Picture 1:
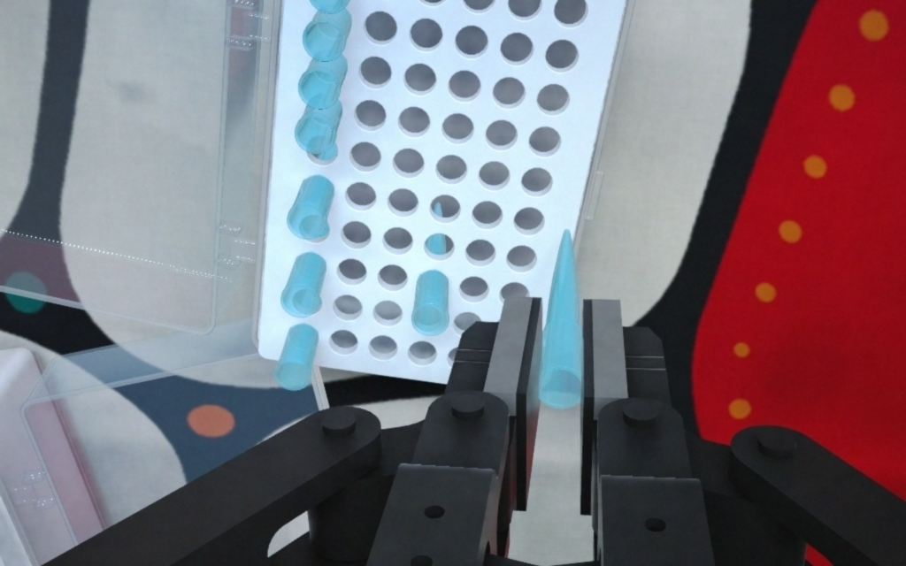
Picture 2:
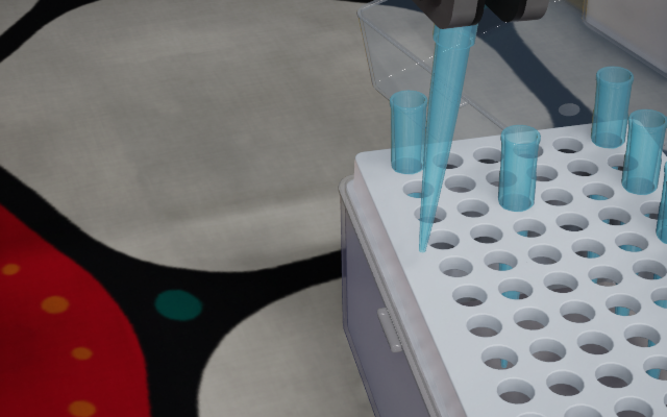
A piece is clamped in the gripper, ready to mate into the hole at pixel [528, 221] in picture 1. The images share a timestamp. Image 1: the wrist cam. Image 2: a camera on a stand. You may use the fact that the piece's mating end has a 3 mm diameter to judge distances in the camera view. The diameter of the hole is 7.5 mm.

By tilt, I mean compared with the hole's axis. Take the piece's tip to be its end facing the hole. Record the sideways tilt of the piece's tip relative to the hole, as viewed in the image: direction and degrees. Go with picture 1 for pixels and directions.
Right, 5°
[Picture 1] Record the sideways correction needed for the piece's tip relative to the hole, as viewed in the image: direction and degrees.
Left, 5°
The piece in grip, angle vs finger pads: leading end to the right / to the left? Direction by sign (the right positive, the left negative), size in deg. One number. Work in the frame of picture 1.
-1
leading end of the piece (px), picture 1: (566, 231)
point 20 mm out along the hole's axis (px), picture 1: (532, 255)
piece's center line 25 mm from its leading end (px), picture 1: (565, 277)
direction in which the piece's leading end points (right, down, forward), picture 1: [0.12, -0.45, 0.89]
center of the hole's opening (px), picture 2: (455, 266)
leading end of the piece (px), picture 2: (422, 250)
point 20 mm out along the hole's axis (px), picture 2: (460, 193)
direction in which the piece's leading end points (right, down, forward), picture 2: [-0.09, 0.83, 0.55]
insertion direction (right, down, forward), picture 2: [0.00, 0.81, 0.58]
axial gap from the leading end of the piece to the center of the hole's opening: 7.3 mm
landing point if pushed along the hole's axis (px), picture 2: (421, 276)
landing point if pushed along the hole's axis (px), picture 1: (564, 219)
